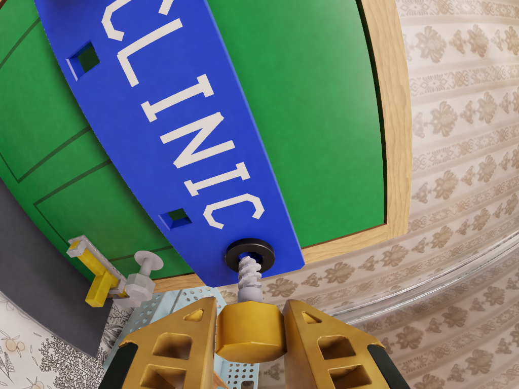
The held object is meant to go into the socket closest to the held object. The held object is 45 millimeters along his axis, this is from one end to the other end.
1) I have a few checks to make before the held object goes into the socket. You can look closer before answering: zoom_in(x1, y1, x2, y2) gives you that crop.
zoom_in(180, 220, 290, 330)
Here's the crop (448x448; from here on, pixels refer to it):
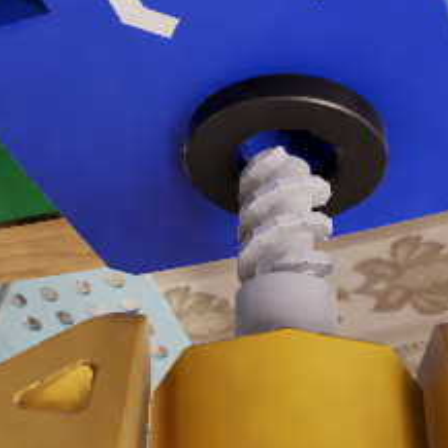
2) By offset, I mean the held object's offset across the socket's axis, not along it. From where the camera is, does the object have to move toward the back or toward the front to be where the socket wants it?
back
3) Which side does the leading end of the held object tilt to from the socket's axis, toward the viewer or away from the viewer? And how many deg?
0°
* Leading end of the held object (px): [283, 169]
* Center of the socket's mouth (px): [286, 166]
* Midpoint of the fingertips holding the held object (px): [284, 344]
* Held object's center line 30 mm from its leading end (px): [287, 405]
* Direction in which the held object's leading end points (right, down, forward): [-0.04, -0.58, 0.82]
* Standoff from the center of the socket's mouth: 2.7 mm
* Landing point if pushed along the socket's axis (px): [283, 151]
